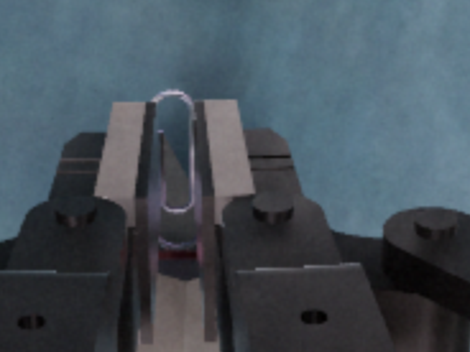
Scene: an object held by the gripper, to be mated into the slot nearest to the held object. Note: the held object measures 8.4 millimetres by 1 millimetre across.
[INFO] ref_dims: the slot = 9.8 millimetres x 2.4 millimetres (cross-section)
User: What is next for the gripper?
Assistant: Swing the object's back end 4° right, pivoting on its leading end. Move the object 0.6 mm right and 1.5 mm towards the camera. Then slide it straight in.
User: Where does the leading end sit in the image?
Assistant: [179, 249]
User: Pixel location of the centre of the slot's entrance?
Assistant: [182, 255]
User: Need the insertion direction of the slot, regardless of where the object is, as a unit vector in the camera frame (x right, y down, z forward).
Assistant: [-0.06, 0.97, 0.22]
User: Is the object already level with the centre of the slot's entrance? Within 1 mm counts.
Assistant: yes
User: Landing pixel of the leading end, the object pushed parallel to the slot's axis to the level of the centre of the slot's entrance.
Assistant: [179, 250]
